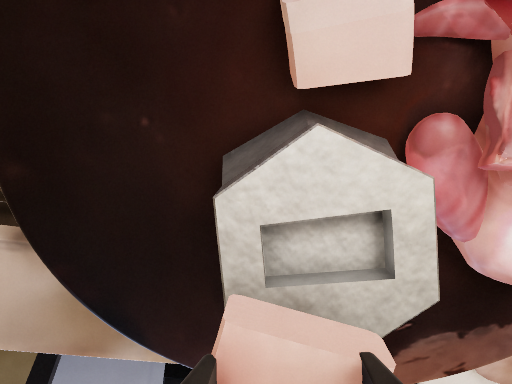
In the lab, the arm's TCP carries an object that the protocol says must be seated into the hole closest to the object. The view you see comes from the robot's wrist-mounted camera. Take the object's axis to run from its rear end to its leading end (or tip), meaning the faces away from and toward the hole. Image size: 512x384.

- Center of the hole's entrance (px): (327, 250)
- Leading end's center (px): (293, 348)
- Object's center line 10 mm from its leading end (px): (294, 367)
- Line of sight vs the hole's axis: 17°
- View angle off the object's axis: 26°
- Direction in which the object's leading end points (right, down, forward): [0.05, -0.11, 0.99]
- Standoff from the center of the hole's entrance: 24.7 mm
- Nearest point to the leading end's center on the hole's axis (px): (341, 275)
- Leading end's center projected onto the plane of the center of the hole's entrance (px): (288, 310)

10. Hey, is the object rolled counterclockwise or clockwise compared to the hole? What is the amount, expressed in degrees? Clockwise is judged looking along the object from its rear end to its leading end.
22° clockwise

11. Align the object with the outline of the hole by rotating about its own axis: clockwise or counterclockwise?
Counterclockwise

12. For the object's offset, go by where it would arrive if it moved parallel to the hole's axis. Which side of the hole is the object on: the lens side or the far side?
the far side

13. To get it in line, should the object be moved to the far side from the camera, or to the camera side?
To the camera side, 15.0 mm.

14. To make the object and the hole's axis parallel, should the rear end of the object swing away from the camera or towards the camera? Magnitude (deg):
1° away

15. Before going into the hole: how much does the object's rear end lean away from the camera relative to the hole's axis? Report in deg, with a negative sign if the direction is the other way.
-1

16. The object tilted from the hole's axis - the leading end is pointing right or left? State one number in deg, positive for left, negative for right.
-1
